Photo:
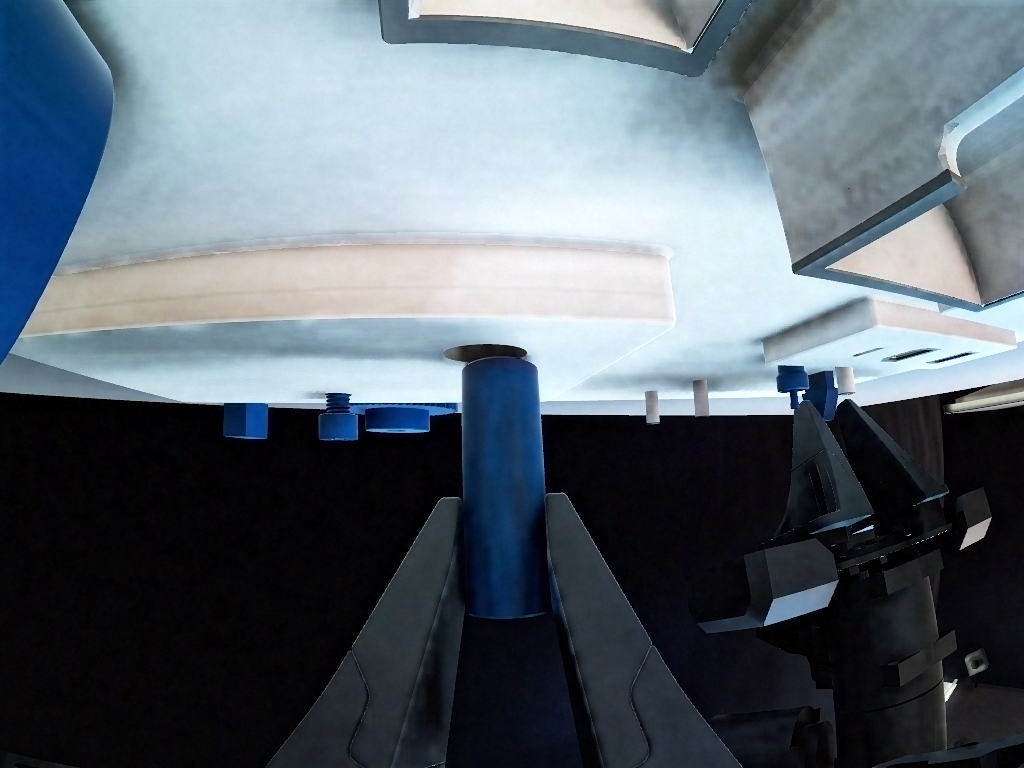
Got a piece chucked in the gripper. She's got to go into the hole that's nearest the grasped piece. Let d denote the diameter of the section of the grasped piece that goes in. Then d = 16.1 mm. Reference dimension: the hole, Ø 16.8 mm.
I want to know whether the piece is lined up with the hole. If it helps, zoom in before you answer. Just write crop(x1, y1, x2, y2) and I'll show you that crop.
crop(260, 250, 650, 640)
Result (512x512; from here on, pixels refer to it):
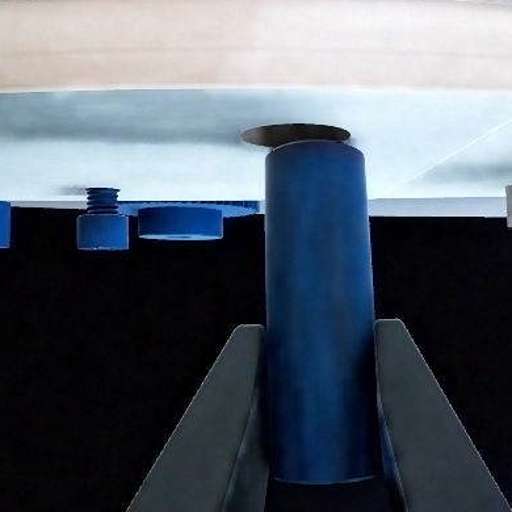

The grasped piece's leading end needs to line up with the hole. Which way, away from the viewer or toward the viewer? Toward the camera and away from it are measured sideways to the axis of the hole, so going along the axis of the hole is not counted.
toward

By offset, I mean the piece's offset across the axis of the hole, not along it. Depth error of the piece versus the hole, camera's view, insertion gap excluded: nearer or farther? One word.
farther

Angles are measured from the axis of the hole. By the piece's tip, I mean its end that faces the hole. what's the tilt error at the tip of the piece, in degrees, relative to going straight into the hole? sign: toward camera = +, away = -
-11°

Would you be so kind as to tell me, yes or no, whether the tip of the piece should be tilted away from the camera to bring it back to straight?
No
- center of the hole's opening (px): [295, 137]
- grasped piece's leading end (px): [314, 158]
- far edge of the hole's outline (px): [296, 148]
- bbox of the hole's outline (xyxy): [240, 124, 349, 148]
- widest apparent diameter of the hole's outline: 109 px
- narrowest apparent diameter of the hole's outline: 24 px
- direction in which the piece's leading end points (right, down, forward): [-0.04, -0.94, 0.34]
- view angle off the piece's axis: 68 degrees
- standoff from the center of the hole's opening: 2 mm
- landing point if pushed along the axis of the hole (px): [314, 143]
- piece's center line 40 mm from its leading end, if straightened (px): [321, 407]
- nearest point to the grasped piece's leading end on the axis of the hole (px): [295, 152]
